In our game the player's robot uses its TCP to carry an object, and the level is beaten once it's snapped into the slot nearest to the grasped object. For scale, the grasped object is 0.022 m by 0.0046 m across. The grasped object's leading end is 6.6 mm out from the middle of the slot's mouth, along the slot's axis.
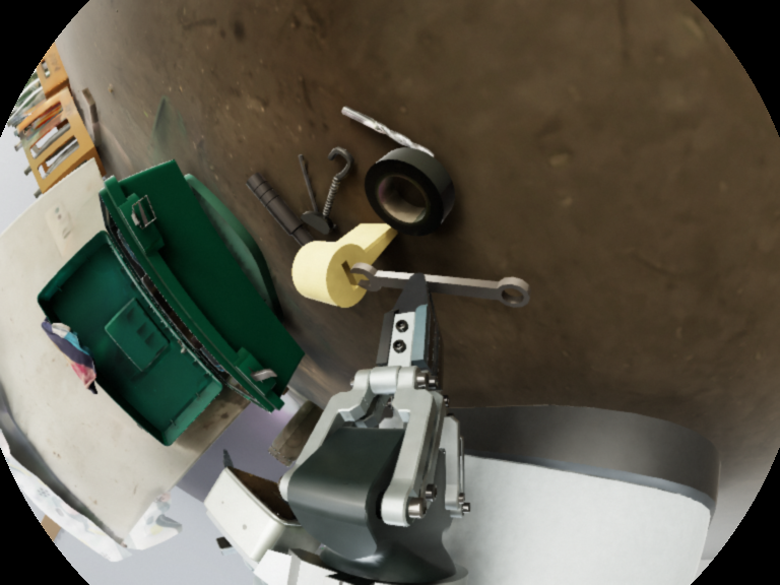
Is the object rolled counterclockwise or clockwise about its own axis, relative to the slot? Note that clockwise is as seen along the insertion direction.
Counterclockwise
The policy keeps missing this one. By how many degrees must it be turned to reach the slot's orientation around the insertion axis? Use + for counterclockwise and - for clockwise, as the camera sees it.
-8.3°
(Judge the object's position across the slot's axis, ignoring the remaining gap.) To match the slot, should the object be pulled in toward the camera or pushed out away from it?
Pushed out
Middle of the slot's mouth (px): (350, 275)
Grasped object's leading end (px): (355, 276)
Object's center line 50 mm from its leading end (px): (423, 283)
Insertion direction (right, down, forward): [-0.80, -0.16, 0.58]
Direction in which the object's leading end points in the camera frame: [-0.82, -0.11, 0.56]
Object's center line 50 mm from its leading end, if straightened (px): (422, 287)
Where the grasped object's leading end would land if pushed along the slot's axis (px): (348, 275)
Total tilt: 3.3°
